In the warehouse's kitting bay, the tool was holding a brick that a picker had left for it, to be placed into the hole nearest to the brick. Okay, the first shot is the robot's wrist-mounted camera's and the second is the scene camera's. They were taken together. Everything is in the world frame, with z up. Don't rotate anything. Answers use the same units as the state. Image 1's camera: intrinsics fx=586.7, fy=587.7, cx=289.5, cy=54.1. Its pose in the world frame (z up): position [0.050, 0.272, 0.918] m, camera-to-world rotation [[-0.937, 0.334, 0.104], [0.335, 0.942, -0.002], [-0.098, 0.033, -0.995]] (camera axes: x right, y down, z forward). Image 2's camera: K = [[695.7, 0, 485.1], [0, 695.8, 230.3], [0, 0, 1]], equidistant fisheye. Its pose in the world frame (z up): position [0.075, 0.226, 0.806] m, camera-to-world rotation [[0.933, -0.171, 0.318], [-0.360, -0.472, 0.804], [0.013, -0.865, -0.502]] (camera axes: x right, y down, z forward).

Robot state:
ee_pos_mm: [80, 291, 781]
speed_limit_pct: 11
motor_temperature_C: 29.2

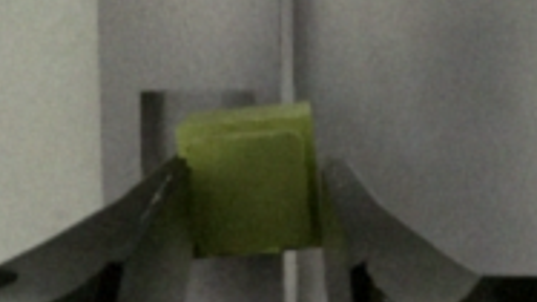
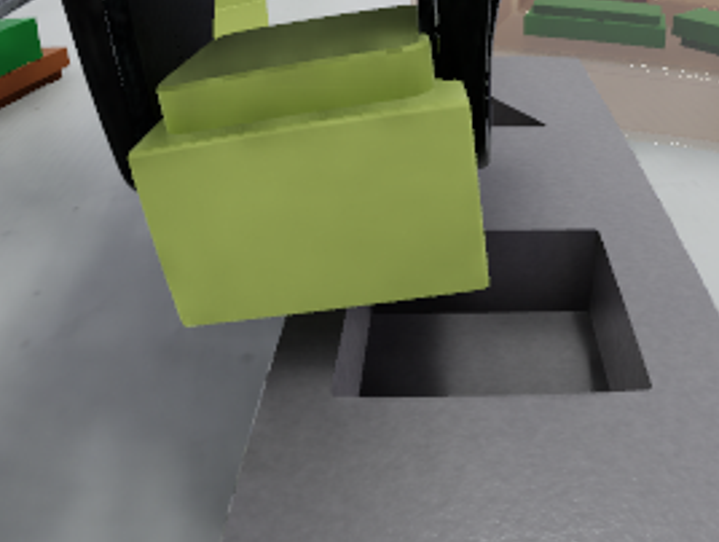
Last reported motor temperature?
29.2 C
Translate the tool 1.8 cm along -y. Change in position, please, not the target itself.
[0, -18, 0]
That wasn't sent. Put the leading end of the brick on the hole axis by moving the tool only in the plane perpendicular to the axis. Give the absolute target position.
[95, 282, 781]
